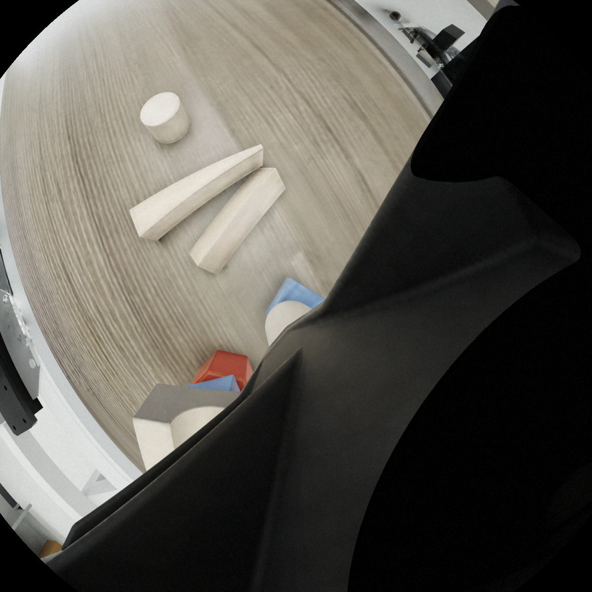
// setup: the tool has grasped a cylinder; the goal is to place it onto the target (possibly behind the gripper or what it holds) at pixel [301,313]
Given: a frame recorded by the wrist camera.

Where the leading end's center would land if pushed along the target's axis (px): (290, 324)
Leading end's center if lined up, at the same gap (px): (301, 313)
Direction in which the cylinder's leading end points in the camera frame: [-0.17, -0.10, 0.98]
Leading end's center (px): (290, 325)
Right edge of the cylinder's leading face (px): (315, 324)
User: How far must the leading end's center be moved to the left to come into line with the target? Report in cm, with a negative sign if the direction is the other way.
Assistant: -0.63
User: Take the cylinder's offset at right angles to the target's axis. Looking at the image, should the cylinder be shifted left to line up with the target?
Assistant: No
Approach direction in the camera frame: [-0.15, -0.12, 0.98]
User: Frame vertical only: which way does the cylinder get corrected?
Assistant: Toward the top
